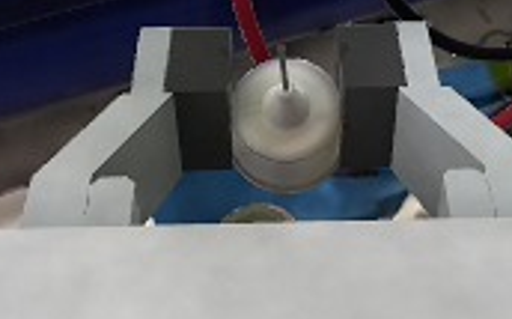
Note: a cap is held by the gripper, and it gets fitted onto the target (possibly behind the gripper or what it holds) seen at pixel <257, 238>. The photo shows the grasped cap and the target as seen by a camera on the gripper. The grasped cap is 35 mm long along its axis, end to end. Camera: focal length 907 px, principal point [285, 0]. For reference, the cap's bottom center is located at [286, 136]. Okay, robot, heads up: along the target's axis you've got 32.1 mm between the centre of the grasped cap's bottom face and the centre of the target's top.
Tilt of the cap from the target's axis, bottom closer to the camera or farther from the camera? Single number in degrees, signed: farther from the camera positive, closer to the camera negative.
+0.3
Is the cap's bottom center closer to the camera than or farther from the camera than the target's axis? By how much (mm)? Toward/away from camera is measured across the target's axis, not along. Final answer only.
farther, 8.1 mm
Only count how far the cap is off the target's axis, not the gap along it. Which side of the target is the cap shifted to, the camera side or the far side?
The far side, 8.1 mm.
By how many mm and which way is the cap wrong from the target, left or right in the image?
6.0 mm right
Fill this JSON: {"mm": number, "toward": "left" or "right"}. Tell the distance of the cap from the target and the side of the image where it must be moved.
{"mm": 6.0, "toward": "left"}
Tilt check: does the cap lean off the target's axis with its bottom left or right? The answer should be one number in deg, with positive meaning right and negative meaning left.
0.0
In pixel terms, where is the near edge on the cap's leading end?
[289, 193]
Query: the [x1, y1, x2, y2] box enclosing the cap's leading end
[227, 82, 345, 193]
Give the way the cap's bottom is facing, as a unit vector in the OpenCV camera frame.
[0.00, 0.49, 0.87]
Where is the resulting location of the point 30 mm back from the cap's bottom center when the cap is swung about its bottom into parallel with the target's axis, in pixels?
[286, 56]
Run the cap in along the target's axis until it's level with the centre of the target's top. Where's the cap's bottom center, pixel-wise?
[286, 195]
